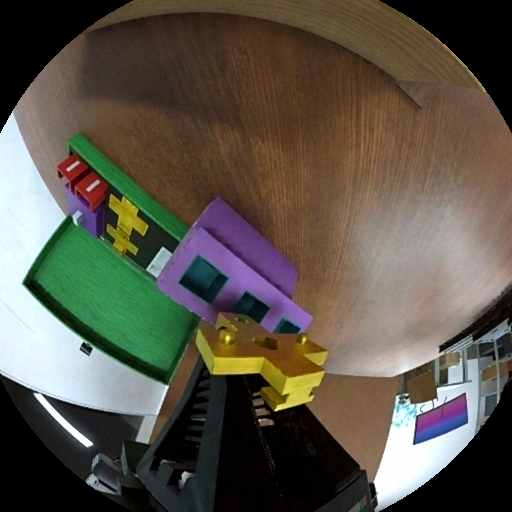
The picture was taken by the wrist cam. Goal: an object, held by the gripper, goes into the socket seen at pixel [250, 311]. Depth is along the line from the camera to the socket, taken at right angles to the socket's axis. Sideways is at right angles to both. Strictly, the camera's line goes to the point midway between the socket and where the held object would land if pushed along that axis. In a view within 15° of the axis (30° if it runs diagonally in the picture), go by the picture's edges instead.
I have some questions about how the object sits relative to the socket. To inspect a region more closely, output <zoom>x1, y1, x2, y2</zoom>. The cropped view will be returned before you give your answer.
<zoom>140, 230, 320, 410</zoom>
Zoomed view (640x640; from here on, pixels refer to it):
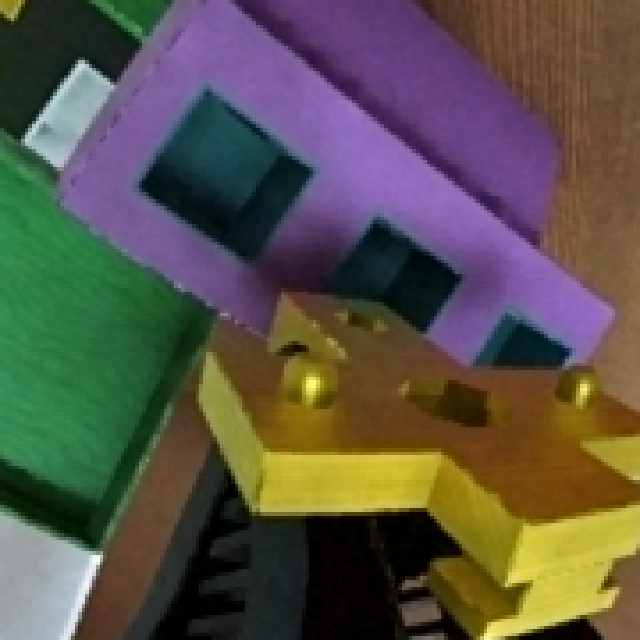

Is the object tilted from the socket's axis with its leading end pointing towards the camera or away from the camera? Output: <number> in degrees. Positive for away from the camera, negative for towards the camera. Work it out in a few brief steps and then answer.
Leading end at (322, 336)
50 mm back along its center line: (532, 536)
If it were straight, that would be at (521, 536)
The difference has a component of 8.2 px away from the camera
At about 6.57 px/mm, that's 8.2 / 6.57 = 1.2 mm
Its rear end leans asin(1.2 / 50) = 1° that way, so its leading end points towards the camera
Final answer: -1

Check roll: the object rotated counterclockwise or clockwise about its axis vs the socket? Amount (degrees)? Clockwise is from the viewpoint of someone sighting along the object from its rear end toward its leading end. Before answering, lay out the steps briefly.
Across its leading end, its midline runs from (312, 376) to (332, 296)
Matched to the socket, that would run from (297, 372) to (347, 300)
So it's rolled about 22° counterclockwise
Final answer: counterclockwise, 22°

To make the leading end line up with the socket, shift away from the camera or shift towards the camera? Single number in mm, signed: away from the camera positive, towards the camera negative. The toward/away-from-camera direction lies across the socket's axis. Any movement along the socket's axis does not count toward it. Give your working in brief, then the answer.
Leading end at (322, 336), socket at (392, 290)
Gap along the axis ≈ 3.0 mm
Pushed straight in, it lands at (315, 329)
Its miss has a component of 31.1 px towards the camera
Scale that way ≈ 5.66 px/mm
Offset = 31.1 / 5.66 = 5.5 mm
Final answer: 5.5

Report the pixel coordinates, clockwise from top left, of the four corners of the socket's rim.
(377, 215), (463, 276), (407, 358), (315, 304)

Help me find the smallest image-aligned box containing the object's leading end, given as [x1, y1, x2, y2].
[261, 288, 380, 379]

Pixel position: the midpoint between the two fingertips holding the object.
(328, 398)

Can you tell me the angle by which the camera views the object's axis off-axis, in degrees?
32°

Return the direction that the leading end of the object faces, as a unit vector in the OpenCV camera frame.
[-0.47, -0.08, 0.88]

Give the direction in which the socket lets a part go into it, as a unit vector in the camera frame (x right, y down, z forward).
[-0.45, -0.07, 0.89]

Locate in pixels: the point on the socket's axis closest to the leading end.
(401, 296)
